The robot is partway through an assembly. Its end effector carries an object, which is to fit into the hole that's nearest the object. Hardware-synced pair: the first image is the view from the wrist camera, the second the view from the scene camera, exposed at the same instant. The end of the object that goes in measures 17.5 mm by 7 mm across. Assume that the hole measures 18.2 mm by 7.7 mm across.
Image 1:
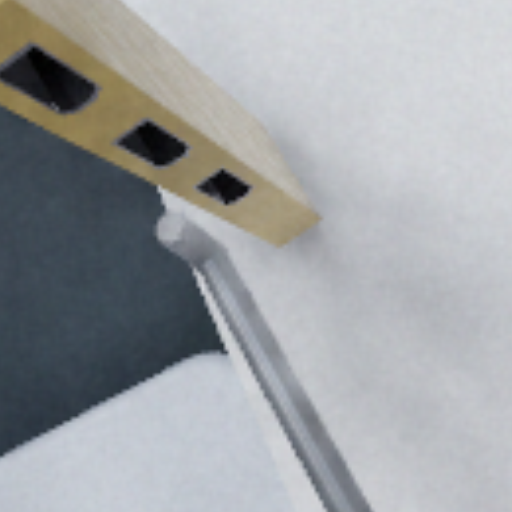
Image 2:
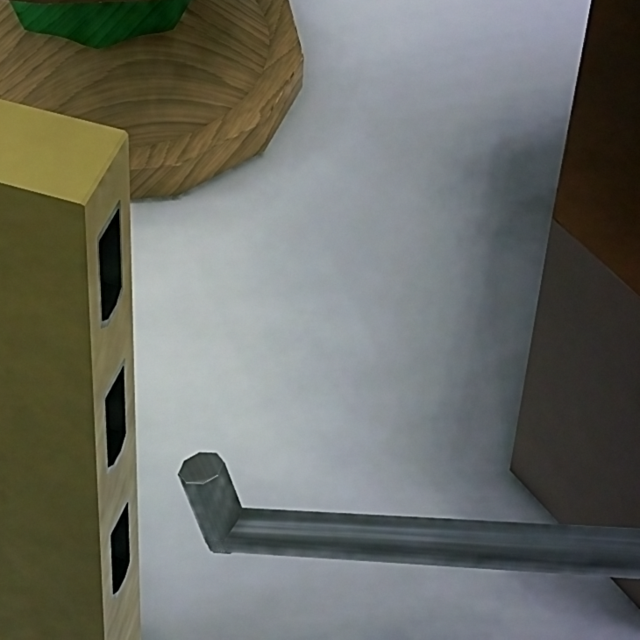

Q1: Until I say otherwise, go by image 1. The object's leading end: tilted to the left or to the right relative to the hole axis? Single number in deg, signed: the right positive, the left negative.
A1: 2
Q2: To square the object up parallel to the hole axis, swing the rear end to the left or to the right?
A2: Right
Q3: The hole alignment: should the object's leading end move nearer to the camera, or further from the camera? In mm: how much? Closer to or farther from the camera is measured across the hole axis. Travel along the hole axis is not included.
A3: Nearer, 8.8 mm
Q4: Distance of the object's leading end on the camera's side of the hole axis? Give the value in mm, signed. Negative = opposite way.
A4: -8.8
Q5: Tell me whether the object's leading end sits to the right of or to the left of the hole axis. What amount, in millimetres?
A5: Left, 3.5 mm
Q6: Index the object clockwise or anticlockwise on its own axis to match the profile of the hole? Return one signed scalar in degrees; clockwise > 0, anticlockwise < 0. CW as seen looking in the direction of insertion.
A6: 0
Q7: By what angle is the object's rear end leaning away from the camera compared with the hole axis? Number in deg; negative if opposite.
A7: -18
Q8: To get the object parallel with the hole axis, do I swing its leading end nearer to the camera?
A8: Yes
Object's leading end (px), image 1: [189, 233]
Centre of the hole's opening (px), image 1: [155, 146]
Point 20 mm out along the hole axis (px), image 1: [205, 227]
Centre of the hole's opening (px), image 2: [115, 420]
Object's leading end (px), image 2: [195, 504]
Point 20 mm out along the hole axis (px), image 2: [234, 455]
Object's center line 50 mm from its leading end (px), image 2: [507, 521]
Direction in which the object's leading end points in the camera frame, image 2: [-0.88, 0.00, 0.47]
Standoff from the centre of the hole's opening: 15.7 mm
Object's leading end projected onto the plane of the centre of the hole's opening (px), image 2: [103, 476]
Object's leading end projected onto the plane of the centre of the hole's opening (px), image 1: [151, 172]
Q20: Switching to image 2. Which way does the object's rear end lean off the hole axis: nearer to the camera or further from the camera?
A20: Nearer
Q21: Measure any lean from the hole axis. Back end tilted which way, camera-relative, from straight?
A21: Toward the camera.
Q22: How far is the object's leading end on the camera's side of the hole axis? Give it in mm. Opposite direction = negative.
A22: -2.4
